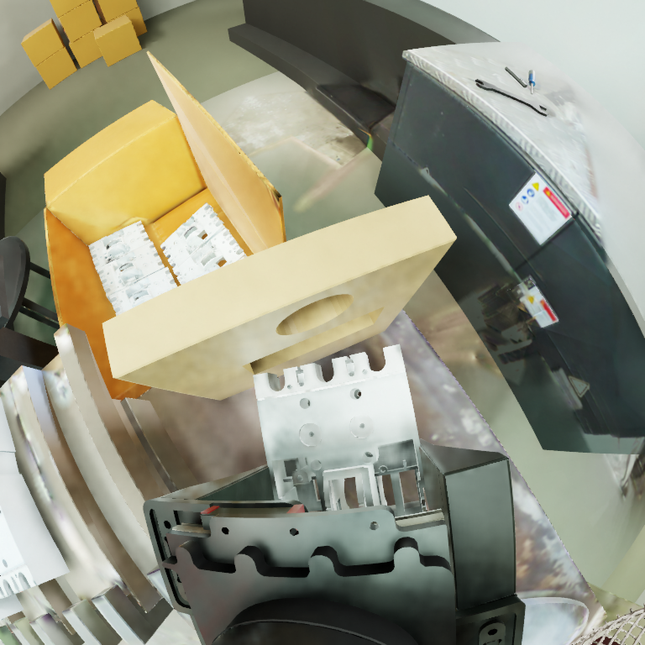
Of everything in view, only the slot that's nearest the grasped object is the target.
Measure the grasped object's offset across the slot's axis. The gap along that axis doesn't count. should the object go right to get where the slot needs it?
no
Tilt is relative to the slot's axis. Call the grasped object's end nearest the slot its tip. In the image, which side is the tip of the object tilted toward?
Right
